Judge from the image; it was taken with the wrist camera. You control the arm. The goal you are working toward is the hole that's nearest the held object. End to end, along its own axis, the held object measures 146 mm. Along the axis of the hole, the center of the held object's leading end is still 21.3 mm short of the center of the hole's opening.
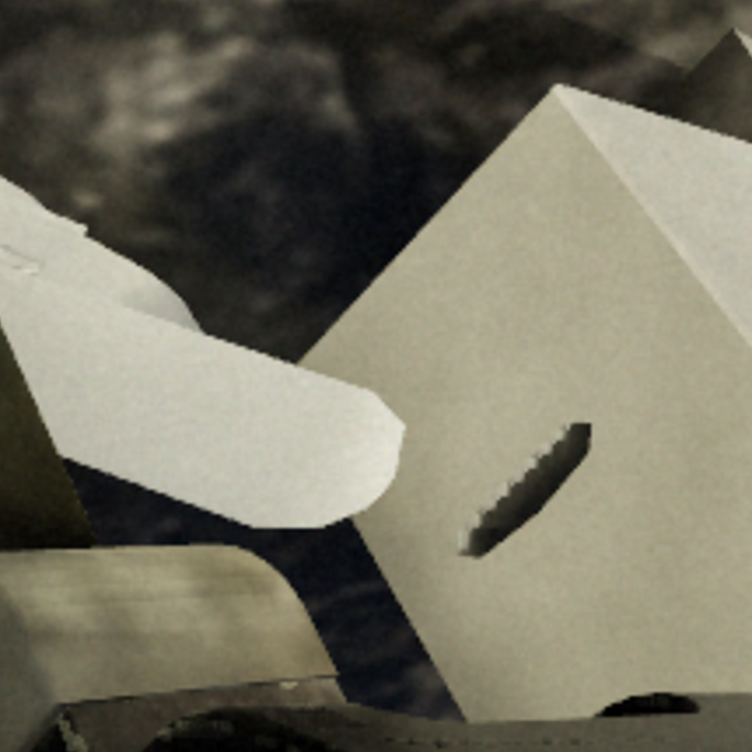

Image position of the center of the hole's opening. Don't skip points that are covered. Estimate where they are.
(525, 493)
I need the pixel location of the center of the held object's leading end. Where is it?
(380, 484)
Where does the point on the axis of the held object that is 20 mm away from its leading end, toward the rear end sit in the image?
(108, 393)
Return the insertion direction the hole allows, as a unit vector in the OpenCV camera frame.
[0.70, 0.23, 0.68]
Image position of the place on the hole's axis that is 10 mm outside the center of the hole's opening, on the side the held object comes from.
(440, 487)
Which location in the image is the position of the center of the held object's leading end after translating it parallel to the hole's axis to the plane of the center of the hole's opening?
(570, 497)
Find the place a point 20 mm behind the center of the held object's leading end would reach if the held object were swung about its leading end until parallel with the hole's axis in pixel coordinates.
(157, 468)
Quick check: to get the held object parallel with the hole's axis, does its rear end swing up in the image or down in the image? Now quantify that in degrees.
down, 12°
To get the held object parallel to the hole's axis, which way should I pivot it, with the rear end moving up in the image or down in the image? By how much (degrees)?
down, 12°
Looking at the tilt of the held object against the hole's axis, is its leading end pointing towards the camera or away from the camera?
towards
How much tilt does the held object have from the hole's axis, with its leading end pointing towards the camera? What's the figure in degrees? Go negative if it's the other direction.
17
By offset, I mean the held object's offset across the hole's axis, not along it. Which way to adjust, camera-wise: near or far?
Far.
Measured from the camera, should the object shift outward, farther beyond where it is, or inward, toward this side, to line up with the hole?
Outward
